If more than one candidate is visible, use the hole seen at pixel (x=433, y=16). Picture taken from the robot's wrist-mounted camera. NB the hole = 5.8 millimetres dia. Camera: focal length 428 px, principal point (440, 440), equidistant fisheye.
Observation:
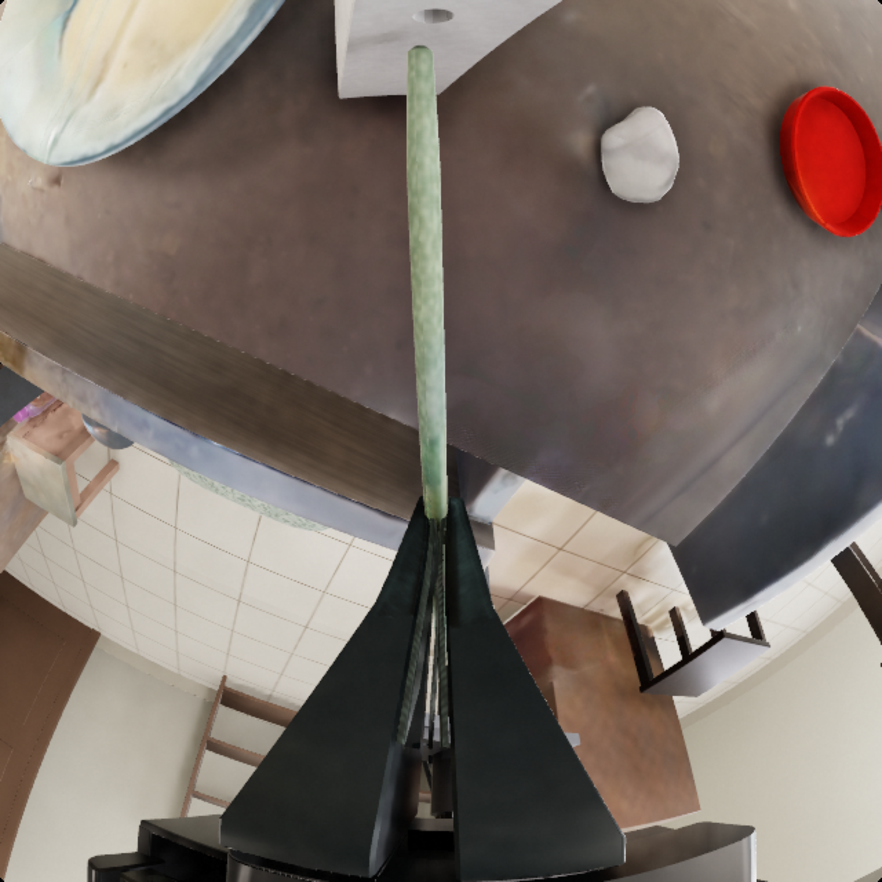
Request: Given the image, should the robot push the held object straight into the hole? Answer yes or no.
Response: No. Move the held object 0.002 m right and 0.006 m towards the camera. Then guide it straight in.
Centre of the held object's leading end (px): (419, 47)
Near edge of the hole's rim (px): (433, 8)
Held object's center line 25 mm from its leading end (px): (424, 190)
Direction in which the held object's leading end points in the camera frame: [-0.02, -0.84, -0.53]
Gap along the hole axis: 0.003 m
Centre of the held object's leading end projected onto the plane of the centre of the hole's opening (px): (419, 29)
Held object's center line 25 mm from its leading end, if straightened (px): (427, 190)
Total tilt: 1.3°
